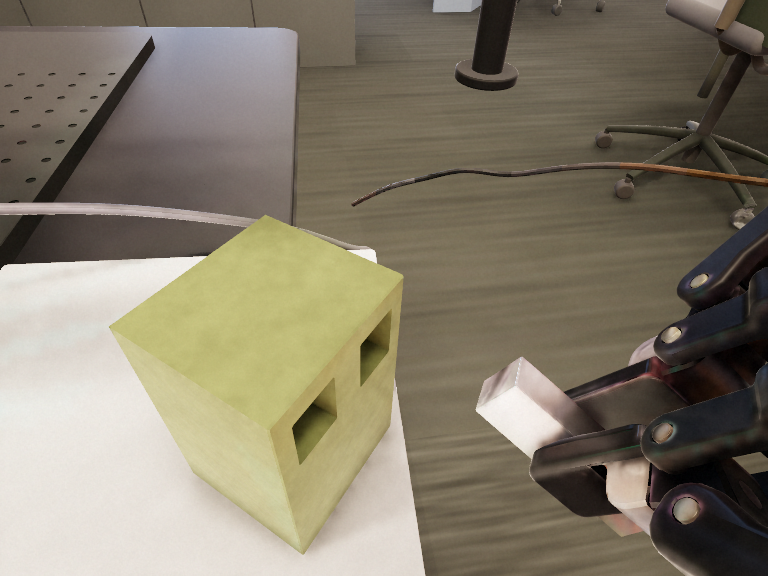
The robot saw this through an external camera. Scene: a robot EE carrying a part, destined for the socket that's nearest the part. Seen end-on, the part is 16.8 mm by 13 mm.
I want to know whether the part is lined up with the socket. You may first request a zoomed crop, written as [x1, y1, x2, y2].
[300, 220, 630, 550]
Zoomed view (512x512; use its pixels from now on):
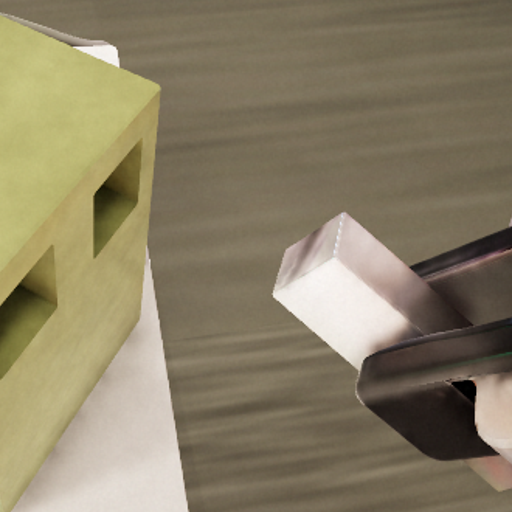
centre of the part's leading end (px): (306, 252)
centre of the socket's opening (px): (117, 199)
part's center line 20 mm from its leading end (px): (385, 321)
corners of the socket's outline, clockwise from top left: (142, 135), (138, 203), (93, 261), (93, 194)
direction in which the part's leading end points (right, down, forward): [-0.75, -0.66, -0.06]
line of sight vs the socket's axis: 72 degrees
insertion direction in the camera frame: [-0.85, -0.39, 0.35]
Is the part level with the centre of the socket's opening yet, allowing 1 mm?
no
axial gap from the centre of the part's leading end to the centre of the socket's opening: 35 mm
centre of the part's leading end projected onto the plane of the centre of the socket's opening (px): (143, 172)
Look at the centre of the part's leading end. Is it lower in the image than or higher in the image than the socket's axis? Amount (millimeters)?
higher, 7 mm
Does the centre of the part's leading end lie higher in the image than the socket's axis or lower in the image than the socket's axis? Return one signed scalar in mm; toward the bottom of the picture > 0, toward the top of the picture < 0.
-7
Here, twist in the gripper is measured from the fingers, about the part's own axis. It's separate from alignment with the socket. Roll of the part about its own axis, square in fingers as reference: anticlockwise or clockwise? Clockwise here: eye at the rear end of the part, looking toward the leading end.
clockwise
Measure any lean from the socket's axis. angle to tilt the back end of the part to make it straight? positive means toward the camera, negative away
+26°
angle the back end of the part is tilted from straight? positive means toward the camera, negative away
-26°
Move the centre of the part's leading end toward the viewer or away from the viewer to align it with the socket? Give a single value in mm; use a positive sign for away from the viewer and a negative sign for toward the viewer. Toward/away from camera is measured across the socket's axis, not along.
-7
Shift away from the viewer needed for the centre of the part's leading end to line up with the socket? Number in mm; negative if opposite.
-7
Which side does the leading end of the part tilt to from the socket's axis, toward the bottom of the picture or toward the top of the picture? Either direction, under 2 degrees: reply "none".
up
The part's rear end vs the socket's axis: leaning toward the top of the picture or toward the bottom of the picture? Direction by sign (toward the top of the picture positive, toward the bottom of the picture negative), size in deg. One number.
-14
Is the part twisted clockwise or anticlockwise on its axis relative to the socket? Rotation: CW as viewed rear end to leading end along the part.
clockwise
